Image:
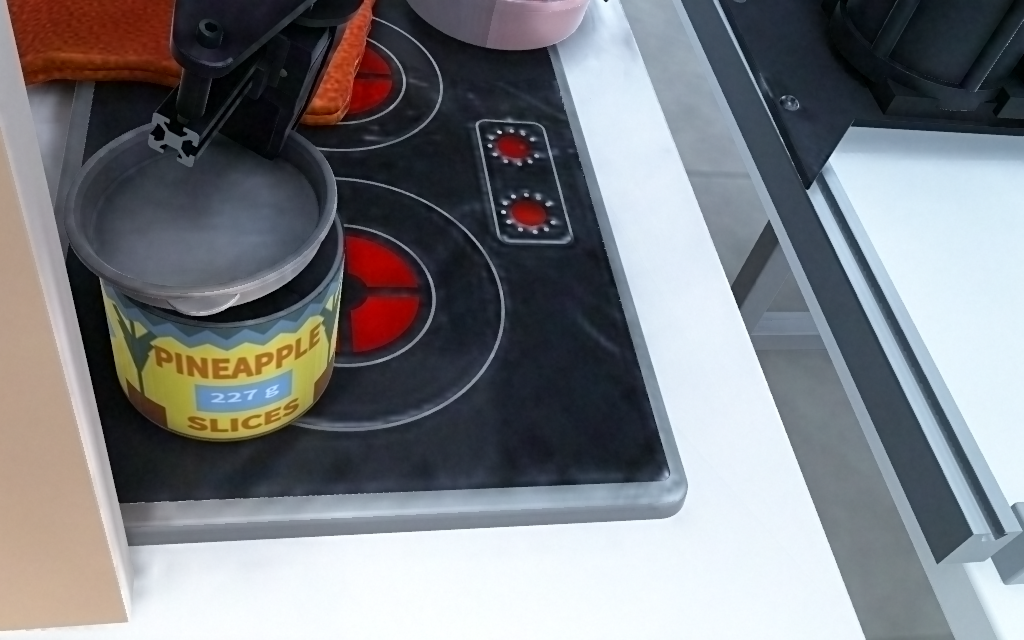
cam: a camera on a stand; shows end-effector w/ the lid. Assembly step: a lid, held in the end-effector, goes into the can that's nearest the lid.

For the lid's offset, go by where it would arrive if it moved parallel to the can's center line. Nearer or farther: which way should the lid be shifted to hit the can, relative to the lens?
Farther

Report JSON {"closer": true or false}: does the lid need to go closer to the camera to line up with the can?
{"closer": false}

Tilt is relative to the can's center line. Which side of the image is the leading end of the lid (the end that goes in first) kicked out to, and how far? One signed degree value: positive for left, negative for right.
-6.7°

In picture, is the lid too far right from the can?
No

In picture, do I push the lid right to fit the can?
Yes

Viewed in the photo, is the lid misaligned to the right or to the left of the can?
Left

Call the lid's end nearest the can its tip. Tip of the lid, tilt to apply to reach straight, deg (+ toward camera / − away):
-1.6°

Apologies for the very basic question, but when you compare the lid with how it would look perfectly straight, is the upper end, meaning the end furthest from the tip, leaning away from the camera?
Yes
